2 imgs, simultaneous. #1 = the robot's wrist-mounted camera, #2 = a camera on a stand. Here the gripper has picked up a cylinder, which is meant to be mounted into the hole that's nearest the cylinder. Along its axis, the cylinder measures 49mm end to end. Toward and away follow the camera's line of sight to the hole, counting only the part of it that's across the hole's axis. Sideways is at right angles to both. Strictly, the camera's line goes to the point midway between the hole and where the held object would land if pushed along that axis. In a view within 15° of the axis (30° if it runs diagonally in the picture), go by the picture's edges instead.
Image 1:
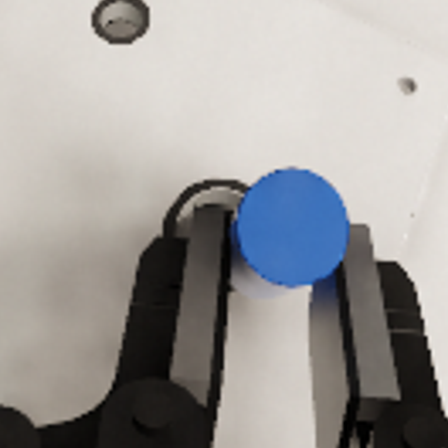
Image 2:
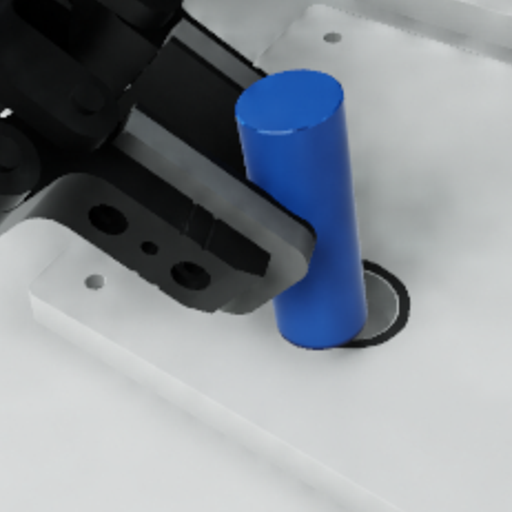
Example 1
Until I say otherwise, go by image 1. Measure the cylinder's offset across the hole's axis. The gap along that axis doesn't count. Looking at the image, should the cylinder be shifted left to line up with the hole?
Yes

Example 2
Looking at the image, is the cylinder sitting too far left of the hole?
No

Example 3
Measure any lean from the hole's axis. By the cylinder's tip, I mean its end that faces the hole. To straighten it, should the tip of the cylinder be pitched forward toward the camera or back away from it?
The tip should be pitched forward toward the camera.

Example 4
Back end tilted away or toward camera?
toward

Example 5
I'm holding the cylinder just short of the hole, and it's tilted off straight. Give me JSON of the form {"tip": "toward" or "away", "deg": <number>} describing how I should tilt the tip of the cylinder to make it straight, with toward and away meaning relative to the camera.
{"tip": "toward", "deg": 10}

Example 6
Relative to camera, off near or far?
Near

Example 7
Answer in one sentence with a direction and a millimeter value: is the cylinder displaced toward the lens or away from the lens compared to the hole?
It is displaced 0.7 mm toward the lens.

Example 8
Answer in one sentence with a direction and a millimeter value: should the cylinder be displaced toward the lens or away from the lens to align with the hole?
It should be displaced 0.7 mm away from the lens.
